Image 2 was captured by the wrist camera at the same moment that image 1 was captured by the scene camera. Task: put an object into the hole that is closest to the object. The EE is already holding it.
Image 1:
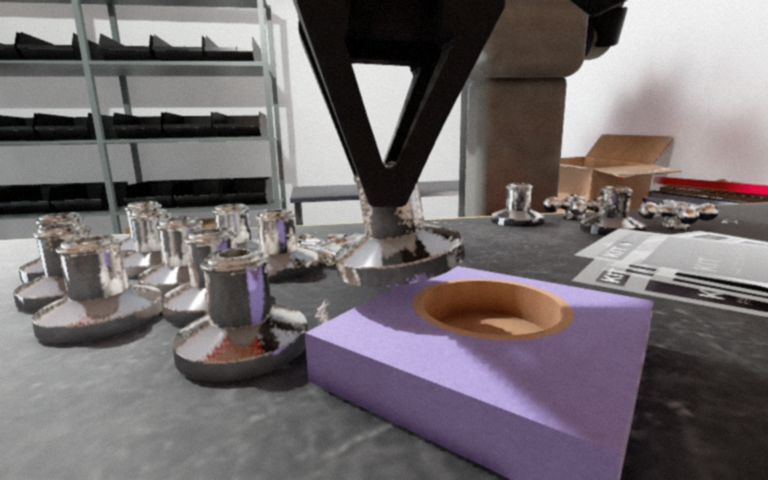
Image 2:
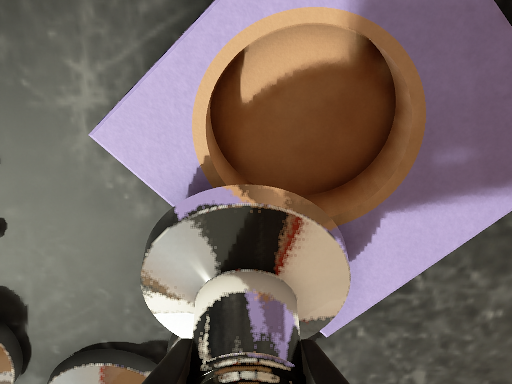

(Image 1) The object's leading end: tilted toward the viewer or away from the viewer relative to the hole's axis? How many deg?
away, 3°
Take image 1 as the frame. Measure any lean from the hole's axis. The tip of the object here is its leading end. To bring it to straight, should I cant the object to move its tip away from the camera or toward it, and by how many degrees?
Tip toward the camera, 3°
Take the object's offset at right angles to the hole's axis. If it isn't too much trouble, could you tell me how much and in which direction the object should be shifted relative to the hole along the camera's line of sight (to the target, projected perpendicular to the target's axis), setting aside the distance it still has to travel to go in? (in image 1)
6.0 mm toward the camera
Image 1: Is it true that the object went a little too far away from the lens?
Yes
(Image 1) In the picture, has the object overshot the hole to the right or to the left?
It has overshot to the left.
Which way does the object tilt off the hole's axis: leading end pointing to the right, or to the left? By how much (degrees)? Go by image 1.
right, 8°
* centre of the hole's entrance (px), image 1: [489, 303]
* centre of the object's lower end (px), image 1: [400, 261]
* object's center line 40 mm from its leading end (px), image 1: [385, 171]
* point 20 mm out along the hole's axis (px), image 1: [491, 257]
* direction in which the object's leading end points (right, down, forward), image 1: [0.17, 0.95, 0.26]
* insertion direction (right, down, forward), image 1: [0.02, 0.97, 0.23]
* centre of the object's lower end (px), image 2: [246, 267]
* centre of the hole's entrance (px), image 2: [308, 131]
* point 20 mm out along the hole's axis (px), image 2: [317, 158]
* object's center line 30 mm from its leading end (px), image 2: [245, 359]
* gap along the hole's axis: 15.9 mm
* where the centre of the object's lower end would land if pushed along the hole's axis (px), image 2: [246, 236]
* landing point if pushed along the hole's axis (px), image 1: [400, 294]
